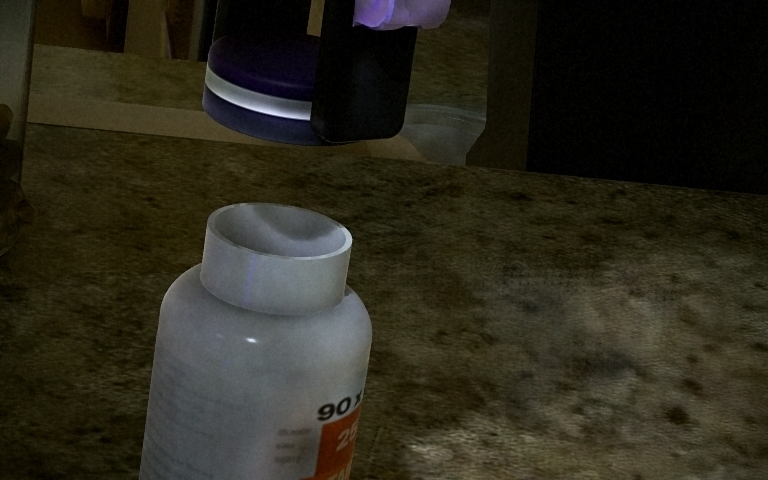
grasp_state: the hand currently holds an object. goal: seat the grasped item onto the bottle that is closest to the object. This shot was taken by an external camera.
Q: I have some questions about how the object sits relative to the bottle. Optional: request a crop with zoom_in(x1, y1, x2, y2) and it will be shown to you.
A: zoom_in(70, 30, 380, 340)
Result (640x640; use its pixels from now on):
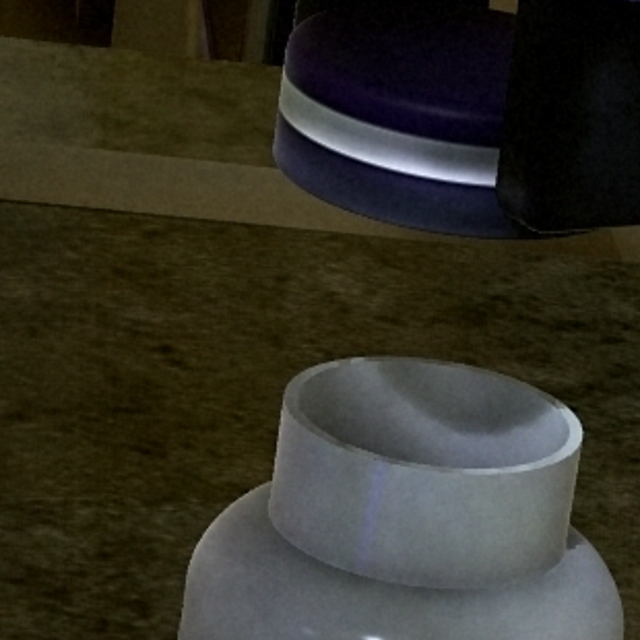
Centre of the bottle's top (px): (434, 413)
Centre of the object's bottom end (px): (454, 177)
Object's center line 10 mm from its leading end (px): (466, 91)
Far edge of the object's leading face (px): (462, 123)
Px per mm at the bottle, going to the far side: 3.3
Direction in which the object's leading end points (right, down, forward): [-0.15, 0.92, 0.37]
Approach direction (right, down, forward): [-0.15, 0.92, 0.36]
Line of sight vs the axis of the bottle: 68°
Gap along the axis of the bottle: 28.4 mm
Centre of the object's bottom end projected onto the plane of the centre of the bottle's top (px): (419, 415)
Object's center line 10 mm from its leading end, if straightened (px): (466, 91)

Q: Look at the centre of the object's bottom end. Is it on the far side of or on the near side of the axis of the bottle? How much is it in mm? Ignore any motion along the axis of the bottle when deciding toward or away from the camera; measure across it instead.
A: Near side, 1.2 mm

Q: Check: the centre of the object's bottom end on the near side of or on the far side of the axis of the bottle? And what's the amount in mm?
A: Near side, 1.2 mm
